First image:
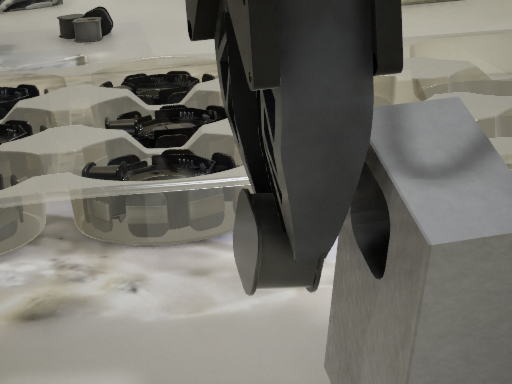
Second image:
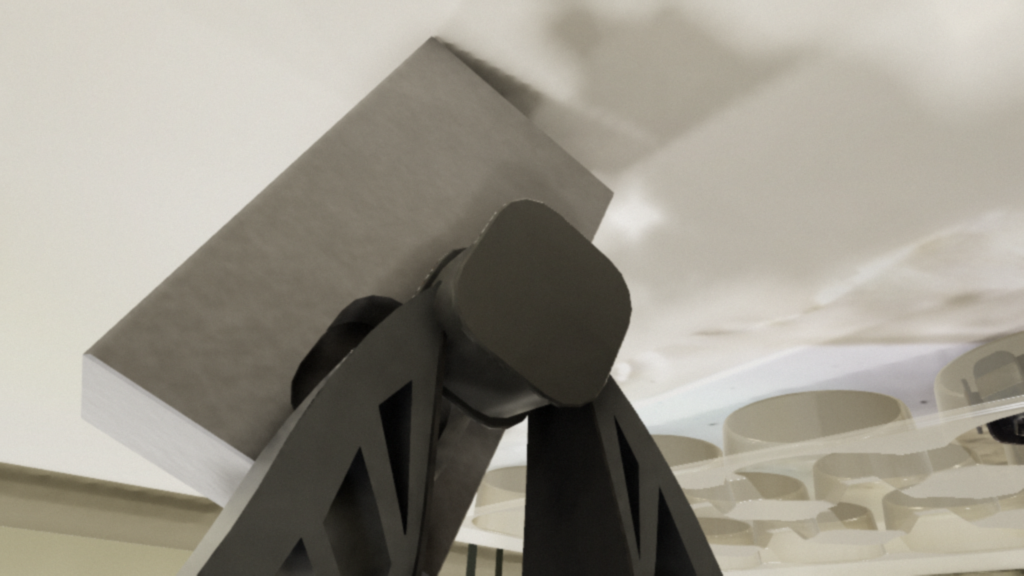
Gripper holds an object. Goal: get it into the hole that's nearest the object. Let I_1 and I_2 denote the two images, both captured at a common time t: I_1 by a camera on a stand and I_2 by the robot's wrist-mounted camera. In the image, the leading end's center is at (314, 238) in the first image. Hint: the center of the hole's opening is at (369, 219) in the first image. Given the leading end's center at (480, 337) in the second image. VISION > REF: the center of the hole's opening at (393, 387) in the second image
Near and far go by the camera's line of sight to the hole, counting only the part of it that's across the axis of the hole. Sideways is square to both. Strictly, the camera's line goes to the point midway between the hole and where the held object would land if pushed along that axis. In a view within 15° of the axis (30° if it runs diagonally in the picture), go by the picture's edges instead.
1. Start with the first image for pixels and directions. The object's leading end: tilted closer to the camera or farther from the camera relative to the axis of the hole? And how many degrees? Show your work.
If it were straight, the object would be seen about 74° from end-on
It's seen about 73° from end-on
Its rear end leans 74 - 73 = 1° closer to the camera, so its leading end points farther from the camera
Answer: Farther, 1°

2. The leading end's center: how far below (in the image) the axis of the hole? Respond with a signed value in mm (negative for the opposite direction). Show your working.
Leading end at (314, 238), hole at (369, 219)
Gap along the axis ≈ 14.2 mm
Pushed straight in, it lands at (359, 232)
Its miss has a component of 11.3 px down in the image
Scale that way ≈ 3.42 px/mm
Offset = 11.3 / 3.42 = 3.3 mm
Answer: +3.3

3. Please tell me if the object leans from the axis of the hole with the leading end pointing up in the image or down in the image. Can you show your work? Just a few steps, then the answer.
Leading end at (314, 238)
20 mm back along its center line: (248, 241)
If it were straight, that would be at (248, 248)
The difference has a component of 6.7 px up in the image
At about 3.45 px/mm, that's 6.7 / 3.45 = 1.9 mm
Its rear end leans asin(1.9 / 20) = 5° that way, so its leading end points down in the image
Answer: Down

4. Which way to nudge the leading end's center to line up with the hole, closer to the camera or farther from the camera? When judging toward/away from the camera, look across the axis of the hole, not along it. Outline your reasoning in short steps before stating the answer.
The first image: leading end at (314, 238), hole at (369, 219)
The second image: leading end at (480, 337), hole at (393, 387)
Let g be the gap along the axis, d the offset away from the first image's camera, and s the offset downward in the first image
s ≈ 3.3 mm
In the first image it looks 16.8 mm out along the axis: 0.95 g + 0.32 d = 16.8
In the second image it looks 16.2 mm out along the axis: 0.47 g + 0.76 d + 0.45 s = 16.2
Solving: g = 14.1 mm, d = 10.6 mm
Answer: Closer

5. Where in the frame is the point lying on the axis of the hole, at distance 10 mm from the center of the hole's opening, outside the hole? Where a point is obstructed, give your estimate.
(336, 224)

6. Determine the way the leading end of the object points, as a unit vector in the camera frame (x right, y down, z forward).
[0.97, -0.04, 0.25]

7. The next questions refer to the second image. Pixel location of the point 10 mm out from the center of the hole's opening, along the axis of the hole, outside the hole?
(417, 368)

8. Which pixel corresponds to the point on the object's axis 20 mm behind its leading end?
(548, 299)

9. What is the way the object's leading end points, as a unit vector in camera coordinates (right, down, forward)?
[-0.53, 0.33, 0.78]

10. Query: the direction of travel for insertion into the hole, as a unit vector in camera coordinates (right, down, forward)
[-0.52, 0.42, 0.74]

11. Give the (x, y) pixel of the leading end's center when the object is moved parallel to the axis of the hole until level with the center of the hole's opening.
(443, 365)
